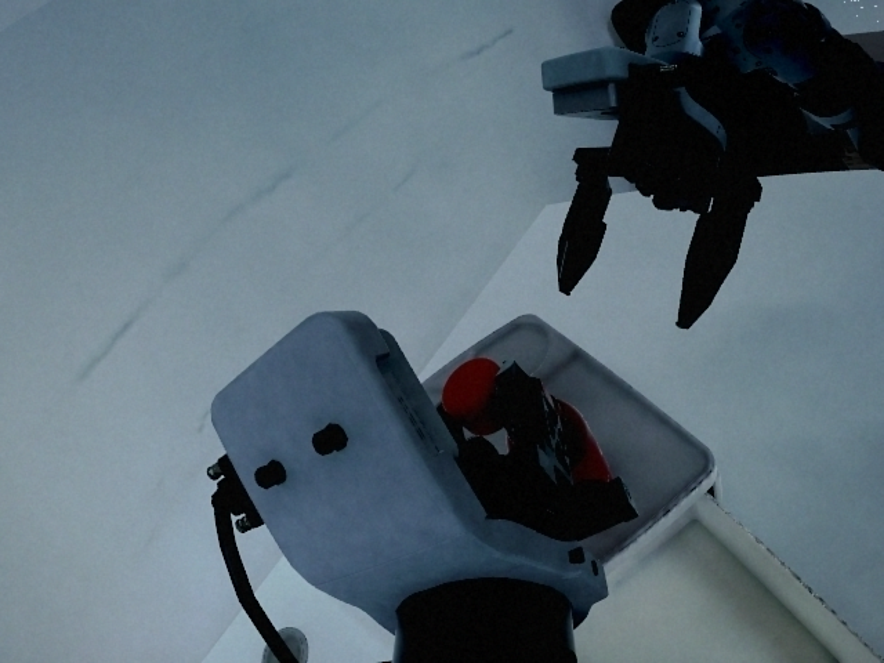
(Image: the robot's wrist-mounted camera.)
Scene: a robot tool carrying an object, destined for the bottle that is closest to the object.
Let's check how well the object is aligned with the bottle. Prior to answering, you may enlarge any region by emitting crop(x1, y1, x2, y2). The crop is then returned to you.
crop(430, 340, 590, 500)
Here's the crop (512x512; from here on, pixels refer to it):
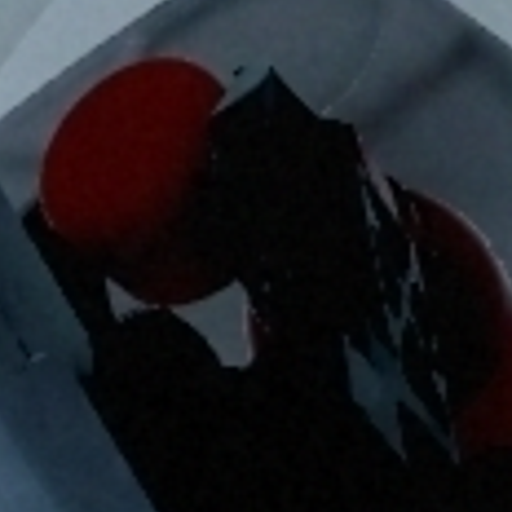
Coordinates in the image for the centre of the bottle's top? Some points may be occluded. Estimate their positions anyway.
(287, 177)
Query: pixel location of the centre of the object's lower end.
(199, 215)
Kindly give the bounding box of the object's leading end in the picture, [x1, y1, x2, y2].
[112, 127, 291, 308]
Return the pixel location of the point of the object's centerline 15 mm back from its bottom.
(141, 160)
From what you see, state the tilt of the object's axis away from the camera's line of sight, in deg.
47
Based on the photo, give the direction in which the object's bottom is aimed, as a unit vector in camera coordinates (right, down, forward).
[0.60, 0.61, 0.52]
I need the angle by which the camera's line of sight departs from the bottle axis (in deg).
48
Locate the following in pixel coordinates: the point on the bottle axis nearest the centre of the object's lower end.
(276, 159)
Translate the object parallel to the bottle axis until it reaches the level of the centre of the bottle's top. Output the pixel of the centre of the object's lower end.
(211, 232)
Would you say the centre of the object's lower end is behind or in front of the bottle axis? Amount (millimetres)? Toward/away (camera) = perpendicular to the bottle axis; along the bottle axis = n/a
0.5 mm in front
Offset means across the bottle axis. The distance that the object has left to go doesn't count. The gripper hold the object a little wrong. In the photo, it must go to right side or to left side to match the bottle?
Right side
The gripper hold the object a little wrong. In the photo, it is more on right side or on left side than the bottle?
Left side
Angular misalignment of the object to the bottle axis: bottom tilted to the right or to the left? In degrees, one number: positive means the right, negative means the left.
7
